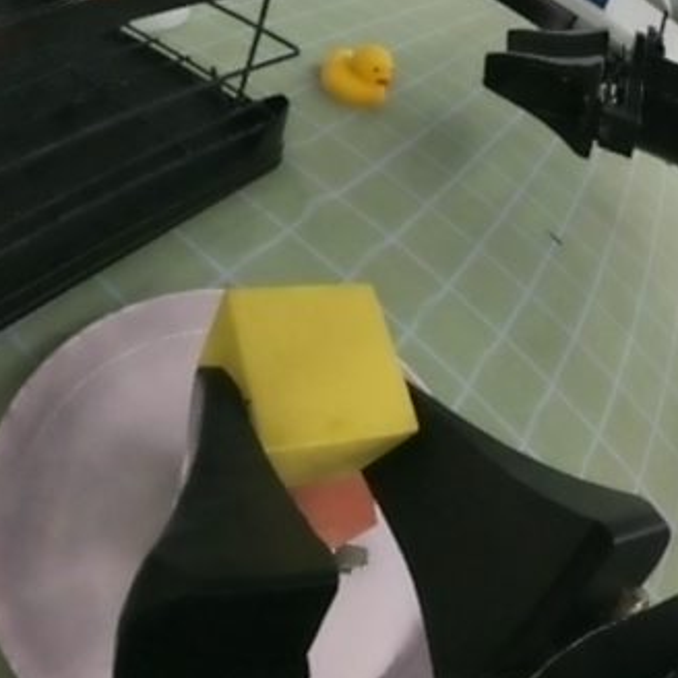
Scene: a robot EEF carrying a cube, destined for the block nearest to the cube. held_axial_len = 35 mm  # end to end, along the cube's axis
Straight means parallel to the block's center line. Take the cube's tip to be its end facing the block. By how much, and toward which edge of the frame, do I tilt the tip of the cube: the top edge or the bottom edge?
3.3° toward the bottom edge
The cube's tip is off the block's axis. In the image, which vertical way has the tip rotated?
Up
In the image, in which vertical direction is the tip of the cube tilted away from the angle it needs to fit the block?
Up
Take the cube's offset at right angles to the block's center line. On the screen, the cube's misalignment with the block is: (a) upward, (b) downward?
(a) upward
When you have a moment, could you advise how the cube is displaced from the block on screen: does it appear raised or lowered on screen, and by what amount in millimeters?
Raised, 8 mm
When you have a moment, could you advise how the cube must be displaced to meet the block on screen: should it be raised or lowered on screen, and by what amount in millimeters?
Lowered, 8 mm
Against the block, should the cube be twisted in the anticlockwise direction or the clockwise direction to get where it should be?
clockwise
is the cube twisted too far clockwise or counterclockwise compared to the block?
counterclockwise
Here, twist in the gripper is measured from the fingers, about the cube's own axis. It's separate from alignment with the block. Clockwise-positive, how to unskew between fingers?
+5.8°
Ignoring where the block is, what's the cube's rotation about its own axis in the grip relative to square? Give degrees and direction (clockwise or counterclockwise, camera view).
5.8° counterclockwise
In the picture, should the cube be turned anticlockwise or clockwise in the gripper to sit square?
clockwise
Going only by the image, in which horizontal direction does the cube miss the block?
Leftward
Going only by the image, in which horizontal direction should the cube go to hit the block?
Rightward
